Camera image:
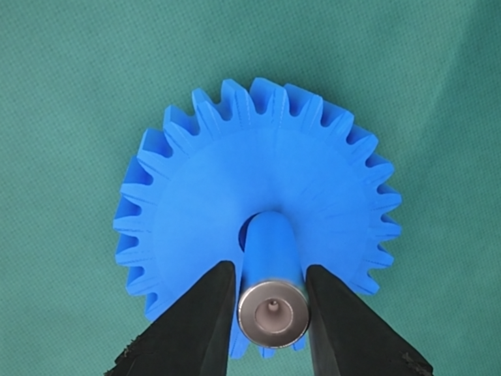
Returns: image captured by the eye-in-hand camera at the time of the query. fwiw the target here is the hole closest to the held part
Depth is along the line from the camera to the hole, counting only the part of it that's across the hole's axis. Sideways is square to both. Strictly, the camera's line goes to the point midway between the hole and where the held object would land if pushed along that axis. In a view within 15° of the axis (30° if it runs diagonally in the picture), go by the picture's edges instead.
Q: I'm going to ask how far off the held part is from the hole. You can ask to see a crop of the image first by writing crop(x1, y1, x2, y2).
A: crop(160, 156, 380, 376)
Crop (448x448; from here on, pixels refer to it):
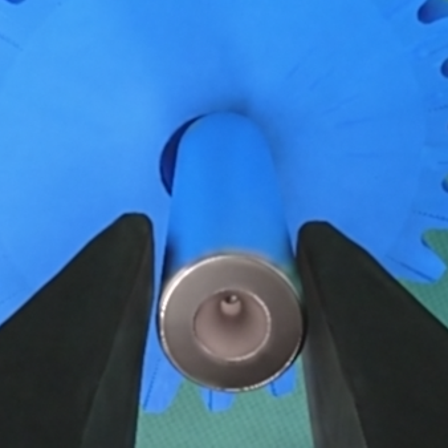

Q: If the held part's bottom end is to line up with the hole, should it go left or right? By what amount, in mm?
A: Left, 1.7 mm

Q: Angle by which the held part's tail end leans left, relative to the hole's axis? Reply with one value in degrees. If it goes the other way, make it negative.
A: 6

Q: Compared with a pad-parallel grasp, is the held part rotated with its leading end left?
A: Yes

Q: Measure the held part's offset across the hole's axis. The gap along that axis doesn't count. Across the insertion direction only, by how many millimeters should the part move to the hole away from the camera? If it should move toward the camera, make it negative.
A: +2.7 mm

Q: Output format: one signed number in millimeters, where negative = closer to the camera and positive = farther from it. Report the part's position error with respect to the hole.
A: -2.7

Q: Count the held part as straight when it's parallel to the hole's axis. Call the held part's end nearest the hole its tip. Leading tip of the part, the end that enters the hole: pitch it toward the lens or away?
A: Toward the lens

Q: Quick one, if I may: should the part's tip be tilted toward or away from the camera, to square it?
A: Toward
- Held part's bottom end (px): (223, 156)
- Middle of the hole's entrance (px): (212, 164)
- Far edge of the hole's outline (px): (231, 204)
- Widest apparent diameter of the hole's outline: 99 px
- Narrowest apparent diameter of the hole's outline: 90 px
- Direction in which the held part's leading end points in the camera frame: [0.03, -0.17, 0.99]
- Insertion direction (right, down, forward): [-0.16, -0.31, 0.94]
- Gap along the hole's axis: 4.9 mm
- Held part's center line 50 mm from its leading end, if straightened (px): (344, 404)
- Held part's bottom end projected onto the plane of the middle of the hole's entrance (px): (216, 141)
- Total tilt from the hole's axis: 14°
